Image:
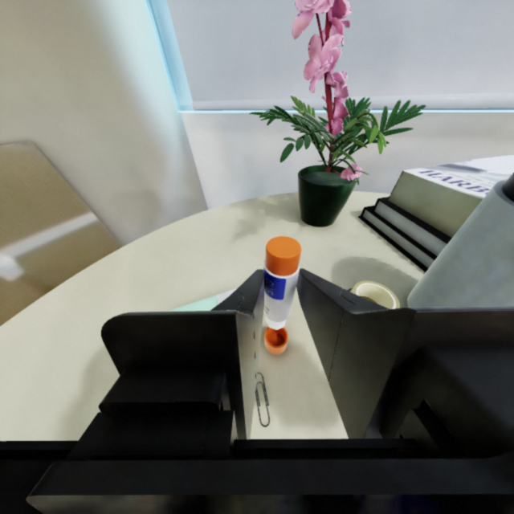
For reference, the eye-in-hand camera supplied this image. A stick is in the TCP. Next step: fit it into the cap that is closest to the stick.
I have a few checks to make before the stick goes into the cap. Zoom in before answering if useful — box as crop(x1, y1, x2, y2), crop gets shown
crop(220, 260, 320, 360)
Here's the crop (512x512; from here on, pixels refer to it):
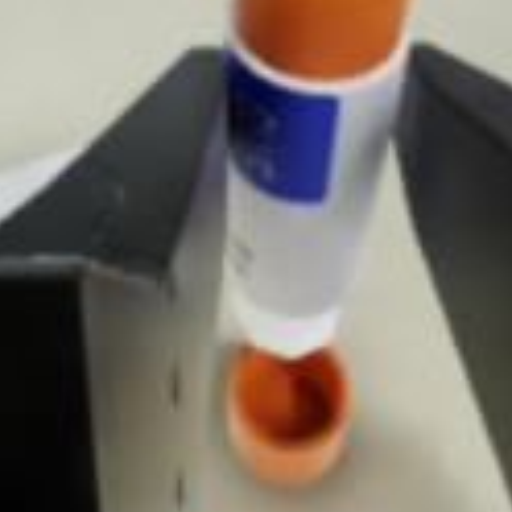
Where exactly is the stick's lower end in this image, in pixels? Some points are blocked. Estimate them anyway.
(287, 306)
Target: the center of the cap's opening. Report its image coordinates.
(289, 386)
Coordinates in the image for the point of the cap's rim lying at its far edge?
(293, 336)
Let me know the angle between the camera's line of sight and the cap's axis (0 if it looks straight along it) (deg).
21°
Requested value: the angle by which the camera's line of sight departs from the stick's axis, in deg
27°
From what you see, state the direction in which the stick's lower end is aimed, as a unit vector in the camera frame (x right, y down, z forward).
[0.02, 0.73, 0.68]
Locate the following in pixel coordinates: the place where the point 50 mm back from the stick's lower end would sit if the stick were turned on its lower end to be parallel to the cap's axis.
(302, 116)
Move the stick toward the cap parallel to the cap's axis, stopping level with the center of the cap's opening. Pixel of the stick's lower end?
(281, 371)
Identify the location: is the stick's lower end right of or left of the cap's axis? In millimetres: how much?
Left, 1.5 mm
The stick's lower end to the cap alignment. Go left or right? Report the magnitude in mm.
Right, 1.5 mm
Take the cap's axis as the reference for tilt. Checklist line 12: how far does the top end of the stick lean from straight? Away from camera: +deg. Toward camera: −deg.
2°
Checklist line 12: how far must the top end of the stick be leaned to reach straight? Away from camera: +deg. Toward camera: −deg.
-2°
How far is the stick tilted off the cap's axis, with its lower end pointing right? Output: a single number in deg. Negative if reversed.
-1
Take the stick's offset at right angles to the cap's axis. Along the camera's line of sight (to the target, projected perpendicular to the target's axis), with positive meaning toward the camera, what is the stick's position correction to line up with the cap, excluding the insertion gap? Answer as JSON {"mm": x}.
{"mm": 2.5}
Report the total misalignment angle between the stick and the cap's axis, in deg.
2°
